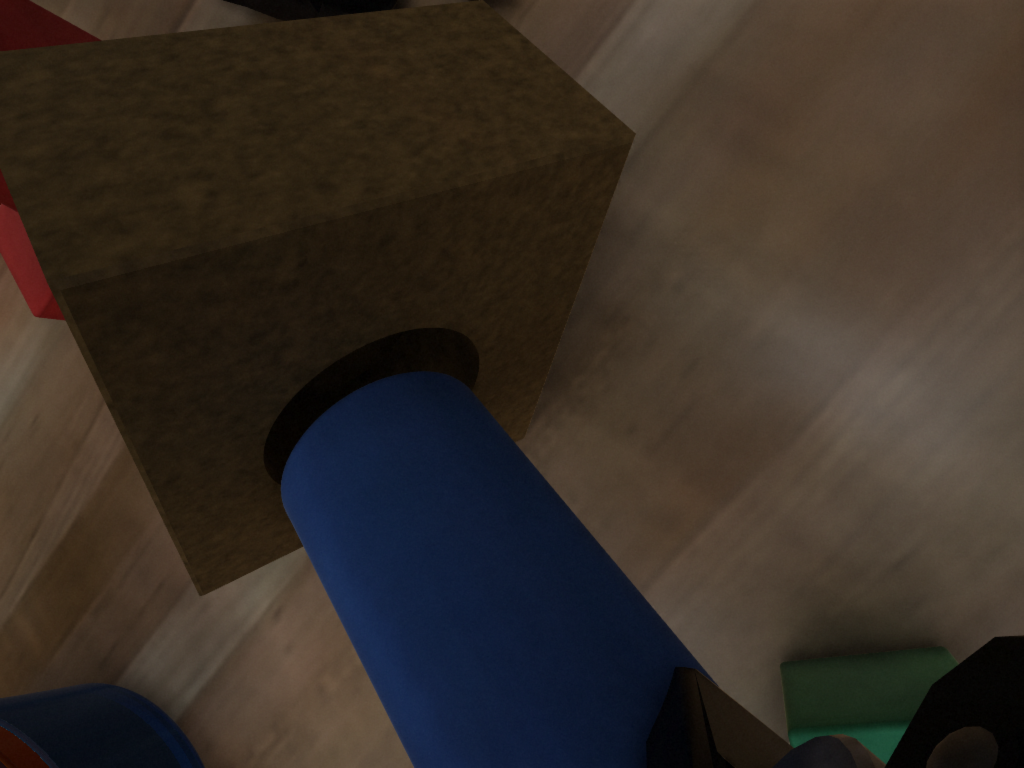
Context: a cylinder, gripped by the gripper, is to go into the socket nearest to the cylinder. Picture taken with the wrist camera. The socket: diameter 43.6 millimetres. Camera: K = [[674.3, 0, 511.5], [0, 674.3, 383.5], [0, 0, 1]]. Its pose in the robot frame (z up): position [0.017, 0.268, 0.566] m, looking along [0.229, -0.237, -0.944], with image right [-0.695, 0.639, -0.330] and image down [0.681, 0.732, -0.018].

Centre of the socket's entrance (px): (379, 414)
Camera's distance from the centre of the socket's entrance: 12.7 cm
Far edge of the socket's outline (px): (406, 457)
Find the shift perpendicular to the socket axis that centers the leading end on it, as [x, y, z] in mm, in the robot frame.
[-2.7, 0.3, -1.3]
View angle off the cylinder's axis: 53.5°
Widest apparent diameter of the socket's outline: 243 px
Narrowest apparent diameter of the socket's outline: 118 px
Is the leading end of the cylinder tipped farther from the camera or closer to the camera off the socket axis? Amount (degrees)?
Farther, 10.1°
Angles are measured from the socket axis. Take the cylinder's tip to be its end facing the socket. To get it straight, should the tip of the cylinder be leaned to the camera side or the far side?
Lean it 10.1° to the camera side.
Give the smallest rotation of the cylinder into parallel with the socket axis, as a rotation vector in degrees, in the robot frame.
[-8, 1, -5]
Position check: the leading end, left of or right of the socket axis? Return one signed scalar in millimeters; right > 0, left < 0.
-3.0
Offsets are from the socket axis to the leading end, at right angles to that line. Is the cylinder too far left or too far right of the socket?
left
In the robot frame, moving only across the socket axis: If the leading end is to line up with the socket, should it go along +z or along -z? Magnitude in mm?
-z, 1.3 mm
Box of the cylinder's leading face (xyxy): [278, 368, 475, 529]
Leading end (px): (384, 453)
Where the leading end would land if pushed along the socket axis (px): (365, 423)
